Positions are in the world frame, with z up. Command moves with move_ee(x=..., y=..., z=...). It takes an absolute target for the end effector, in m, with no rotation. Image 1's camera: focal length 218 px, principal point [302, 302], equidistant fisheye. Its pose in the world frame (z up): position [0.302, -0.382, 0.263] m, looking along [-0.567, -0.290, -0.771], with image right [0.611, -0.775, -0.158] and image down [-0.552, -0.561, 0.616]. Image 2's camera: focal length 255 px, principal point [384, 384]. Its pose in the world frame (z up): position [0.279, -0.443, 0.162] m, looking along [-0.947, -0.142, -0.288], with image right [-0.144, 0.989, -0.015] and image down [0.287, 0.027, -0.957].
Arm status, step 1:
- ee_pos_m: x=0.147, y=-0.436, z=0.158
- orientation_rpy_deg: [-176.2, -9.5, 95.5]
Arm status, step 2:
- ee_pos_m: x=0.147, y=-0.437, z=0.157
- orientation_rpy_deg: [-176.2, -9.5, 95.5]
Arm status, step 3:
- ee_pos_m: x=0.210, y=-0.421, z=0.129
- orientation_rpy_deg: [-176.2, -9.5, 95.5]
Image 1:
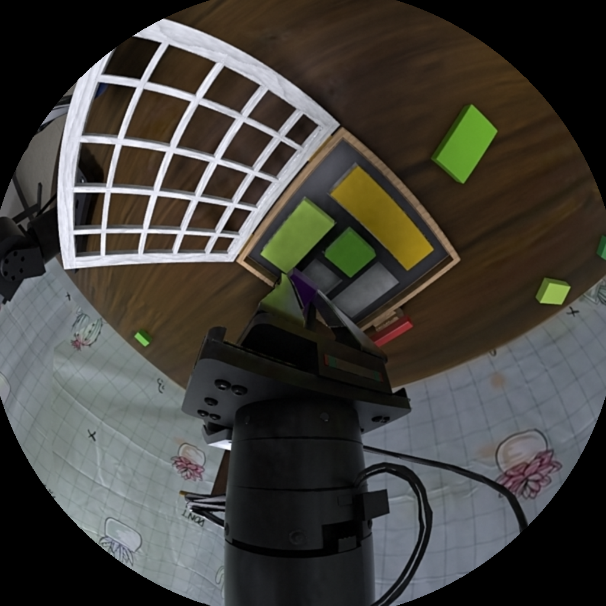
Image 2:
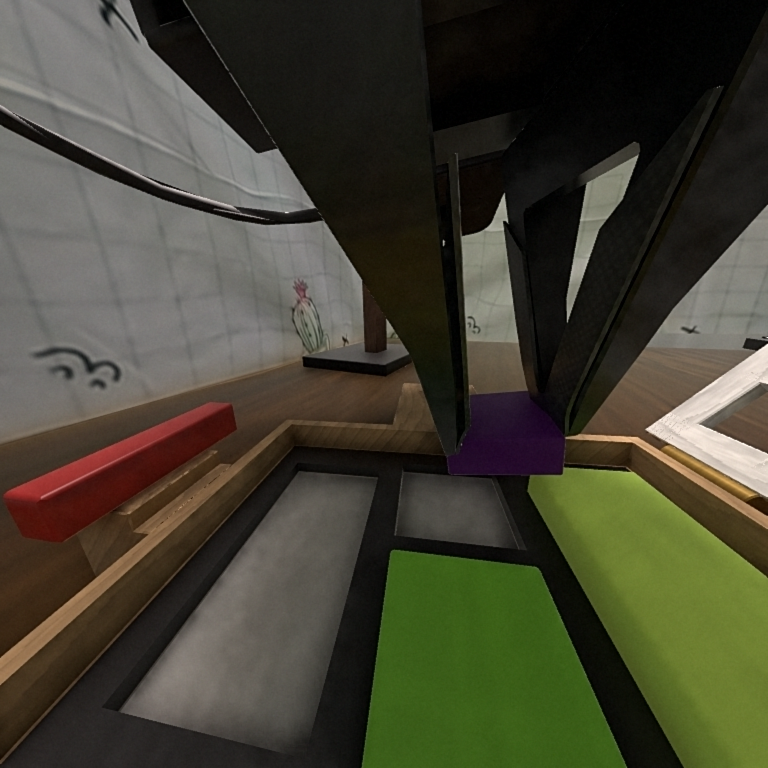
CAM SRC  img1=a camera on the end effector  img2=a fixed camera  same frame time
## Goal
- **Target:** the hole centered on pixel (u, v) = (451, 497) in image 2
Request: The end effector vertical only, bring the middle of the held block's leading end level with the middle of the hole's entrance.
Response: move_ee(x=0.210, y=-0.421, z=0.117)
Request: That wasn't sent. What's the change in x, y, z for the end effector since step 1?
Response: x=0.063, y=0.015, z=-0.029
